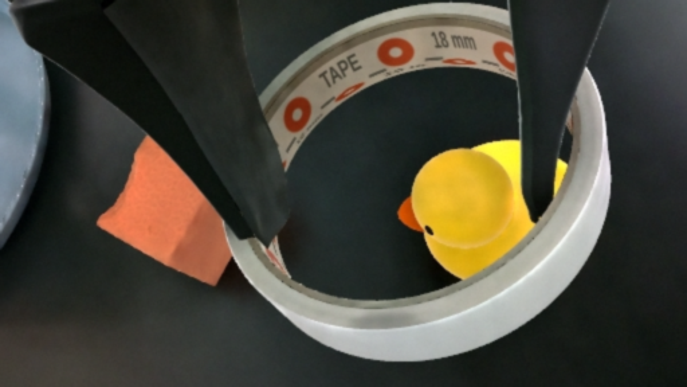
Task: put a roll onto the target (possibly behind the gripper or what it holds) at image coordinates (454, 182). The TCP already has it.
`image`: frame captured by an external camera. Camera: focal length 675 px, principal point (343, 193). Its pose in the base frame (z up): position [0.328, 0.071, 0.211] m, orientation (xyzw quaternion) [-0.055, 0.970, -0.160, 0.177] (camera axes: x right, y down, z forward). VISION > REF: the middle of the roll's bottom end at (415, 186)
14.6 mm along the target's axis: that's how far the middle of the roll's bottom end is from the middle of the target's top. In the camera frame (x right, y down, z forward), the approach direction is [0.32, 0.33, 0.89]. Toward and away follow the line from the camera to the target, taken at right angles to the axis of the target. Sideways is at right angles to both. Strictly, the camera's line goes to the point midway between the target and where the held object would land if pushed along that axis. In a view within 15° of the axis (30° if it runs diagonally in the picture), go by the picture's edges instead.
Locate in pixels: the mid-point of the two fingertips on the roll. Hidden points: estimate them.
(401, 206)
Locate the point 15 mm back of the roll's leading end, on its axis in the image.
(397, 151)
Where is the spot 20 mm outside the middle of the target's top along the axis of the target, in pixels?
(439, 153)
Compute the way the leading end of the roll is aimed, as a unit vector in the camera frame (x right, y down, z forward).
[0.36, 0.53, 0.77]
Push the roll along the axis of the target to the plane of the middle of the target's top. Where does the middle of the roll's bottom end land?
(428, 205)
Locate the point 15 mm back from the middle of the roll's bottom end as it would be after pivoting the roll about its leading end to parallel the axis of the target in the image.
(400, 163)
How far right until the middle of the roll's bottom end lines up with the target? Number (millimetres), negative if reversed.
8.9
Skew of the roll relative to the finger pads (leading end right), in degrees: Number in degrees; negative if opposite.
4
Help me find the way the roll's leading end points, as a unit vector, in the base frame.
[-0.08, 0.22, -0.97]
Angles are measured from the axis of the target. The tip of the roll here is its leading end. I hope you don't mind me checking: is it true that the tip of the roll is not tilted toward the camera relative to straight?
No
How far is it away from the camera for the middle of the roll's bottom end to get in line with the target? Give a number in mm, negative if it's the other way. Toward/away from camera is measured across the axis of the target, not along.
1.8
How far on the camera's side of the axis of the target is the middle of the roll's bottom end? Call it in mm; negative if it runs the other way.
1.8
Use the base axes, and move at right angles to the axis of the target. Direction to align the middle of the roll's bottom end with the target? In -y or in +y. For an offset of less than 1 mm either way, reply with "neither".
-y
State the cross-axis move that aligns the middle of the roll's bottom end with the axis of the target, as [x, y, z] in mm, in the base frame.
[-6.2, -6.7, 0.0]
